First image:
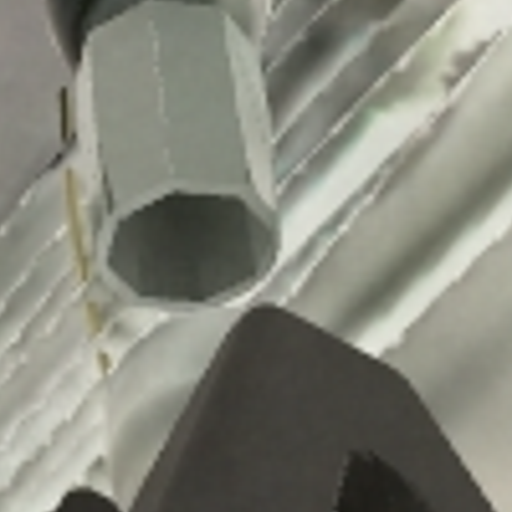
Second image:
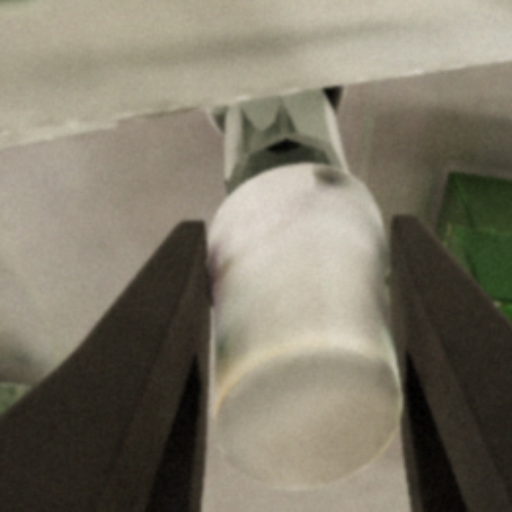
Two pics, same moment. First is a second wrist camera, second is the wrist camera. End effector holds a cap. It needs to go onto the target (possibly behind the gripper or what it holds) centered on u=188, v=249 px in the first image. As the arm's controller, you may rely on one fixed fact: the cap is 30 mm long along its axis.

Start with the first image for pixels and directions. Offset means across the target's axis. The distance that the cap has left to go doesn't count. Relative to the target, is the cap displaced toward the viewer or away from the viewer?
Away from the viewer

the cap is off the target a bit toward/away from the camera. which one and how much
away, 1.4 mm

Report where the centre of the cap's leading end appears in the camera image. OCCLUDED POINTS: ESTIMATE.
[227, 395]

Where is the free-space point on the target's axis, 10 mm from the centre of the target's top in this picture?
[200, 339]

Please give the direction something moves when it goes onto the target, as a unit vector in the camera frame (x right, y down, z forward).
[-0.17, -0.79, 0.58]

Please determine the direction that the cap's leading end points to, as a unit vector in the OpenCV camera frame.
[-0.14, -0.77, 0.62]

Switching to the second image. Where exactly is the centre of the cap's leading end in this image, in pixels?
[294, 234]

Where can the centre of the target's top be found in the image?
[287, 187]

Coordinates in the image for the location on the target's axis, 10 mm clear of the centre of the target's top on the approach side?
[291, 226]

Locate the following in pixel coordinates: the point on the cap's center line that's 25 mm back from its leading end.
[305, 386]

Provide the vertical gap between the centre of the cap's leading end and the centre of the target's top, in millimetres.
15.0 mm

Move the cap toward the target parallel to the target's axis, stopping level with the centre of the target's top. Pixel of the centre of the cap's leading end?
[288, 174]

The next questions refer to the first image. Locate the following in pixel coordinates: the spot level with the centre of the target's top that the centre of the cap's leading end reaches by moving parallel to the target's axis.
[207, 257]
